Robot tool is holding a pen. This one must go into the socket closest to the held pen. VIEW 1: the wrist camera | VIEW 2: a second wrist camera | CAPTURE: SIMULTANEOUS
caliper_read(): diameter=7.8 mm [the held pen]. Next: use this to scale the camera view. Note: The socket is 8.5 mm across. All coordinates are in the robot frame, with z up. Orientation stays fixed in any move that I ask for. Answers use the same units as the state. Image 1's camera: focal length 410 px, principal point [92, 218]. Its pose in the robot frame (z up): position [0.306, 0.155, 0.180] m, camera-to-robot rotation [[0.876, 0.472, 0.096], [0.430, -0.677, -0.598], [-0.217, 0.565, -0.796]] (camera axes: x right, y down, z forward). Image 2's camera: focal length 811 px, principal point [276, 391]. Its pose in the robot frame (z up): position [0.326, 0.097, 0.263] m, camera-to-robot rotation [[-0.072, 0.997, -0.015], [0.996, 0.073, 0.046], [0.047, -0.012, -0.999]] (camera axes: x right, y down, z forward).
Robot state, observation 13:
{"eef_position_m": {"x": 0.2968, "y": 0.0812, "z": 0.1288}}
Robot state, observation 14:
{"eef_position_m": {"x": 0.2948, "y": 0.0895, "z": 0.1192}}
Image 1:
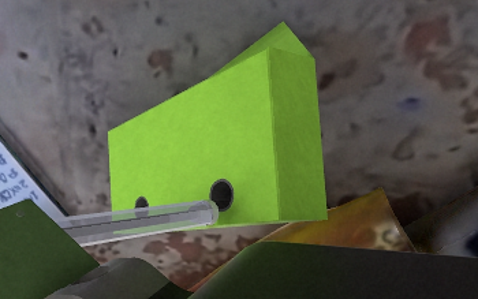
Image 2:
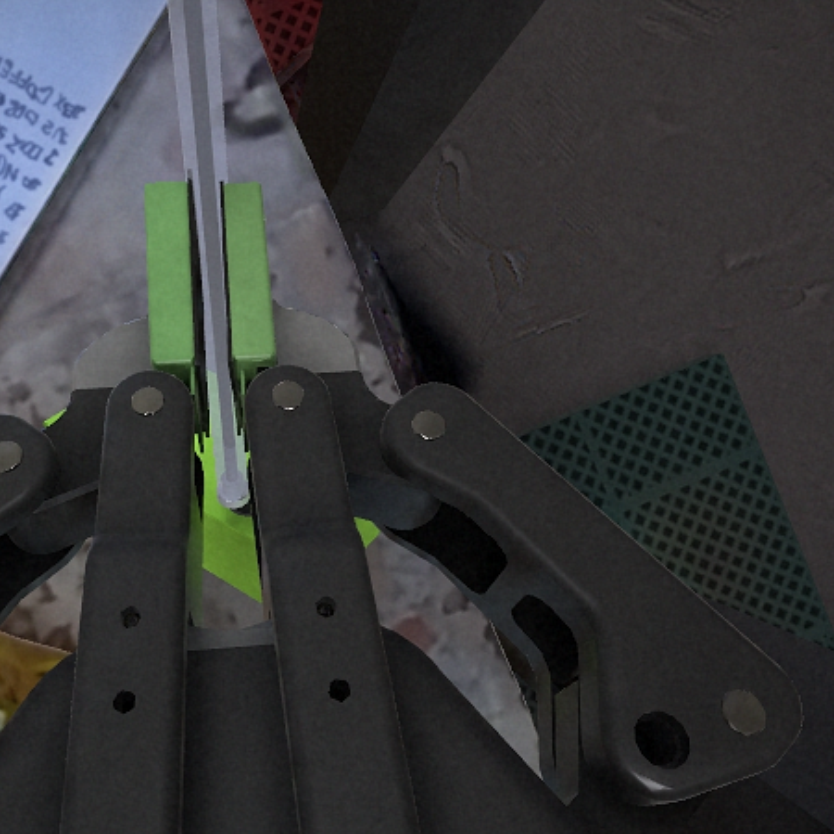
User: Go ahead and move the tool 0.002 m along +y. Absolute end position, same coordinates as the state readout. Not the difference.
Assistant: {"x": 0.2948, "y": 0.0915, "z": 0.1192}
